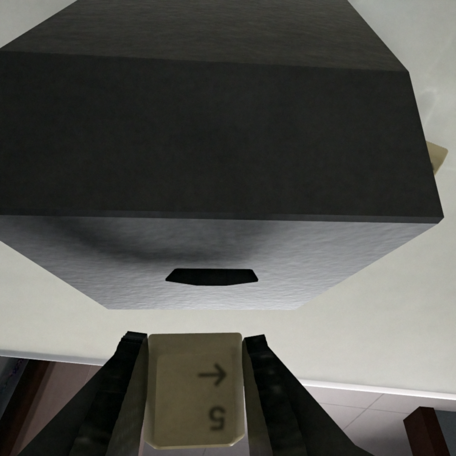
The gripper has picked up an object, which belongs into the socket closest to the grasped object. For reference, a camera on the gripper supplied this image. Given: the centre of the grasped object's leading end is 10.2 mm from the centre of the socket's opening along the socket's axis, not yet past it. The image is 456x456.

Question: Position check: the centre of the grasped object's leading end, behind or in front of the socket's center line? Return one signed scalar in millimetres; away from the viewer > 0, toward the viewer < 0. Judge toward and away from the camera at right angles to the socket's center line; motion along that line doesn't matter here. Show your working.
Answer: Leading end at (195, 332), socket at (212, 278)
Gap along the axis ≈ 10.2 mm
Pushed straight in, it lands at (196, 275)
Its miss has a component of 2.1 px toward the viewer
Scale that way ≈ 1.23 px/mm
Offset = 2.1 / 1.23 = 1.7 mm
=> -1.7
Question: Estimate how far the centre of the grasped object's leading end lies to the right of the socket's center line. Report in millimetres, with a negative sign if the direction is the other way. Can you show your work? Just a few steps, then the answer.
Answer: Leading end at (195, 332), socket at (212, 278)
Gap along the axis ≈ 10.2 mm
Pushed straight in, it lands at (196, 275)
Its miss has a component of 15.9 px to the left
Scale that way ≈ 5.3 px/mm
Offset = 15.9 / 5.3 = 3.0 mm
=> -3.0
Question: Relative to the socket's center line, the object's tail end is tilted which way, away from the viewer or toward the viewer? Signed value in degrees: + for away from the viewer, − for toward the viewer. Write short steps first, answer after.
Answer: If it were straight, the object would be seen about 85° from end-on
It's seen about 88° from end-on
Its tail end leans 88 - 85 = 3° away from the viewer, so its leading end points toward the viewer
=> 3
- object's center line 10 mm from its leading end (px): (194, 394)
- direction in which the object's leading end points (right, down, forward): [-0.02, -0.95, 0.32]
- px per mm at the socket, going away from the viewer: 1.2
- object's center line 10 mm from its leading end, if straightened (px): (194, 394)
